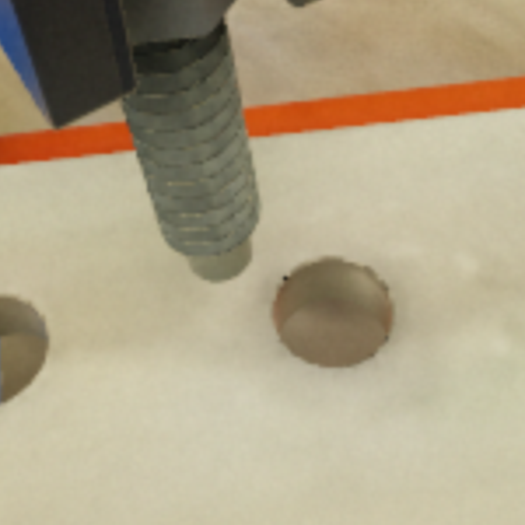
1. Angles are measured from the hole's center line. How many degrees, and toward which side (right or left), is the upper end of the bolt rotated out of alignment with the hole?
3° to the left

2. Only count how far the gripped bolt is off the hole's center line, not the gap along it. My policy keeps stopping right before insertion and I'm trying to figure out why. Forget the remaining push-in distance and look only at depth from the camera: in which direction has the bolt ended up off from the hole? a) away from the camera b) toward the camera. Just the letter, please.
a

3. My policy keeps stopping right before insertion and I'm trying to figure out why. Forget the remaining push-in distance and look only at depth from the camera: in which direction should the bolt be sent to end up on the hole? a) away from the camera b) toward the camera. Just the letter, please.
b

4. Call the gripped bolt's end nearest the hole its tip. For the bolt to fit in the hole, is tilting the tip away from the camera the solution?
Yes

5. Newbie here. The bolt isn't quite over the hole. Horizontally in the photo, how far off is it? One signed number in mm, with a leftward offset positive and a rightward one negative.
+12.1 mm

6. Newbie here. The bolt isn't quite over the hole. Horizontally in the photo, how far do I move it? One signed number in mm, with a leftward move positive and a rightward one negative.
-12.1 mm

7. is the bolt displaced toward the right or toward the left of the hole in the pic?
toward the left
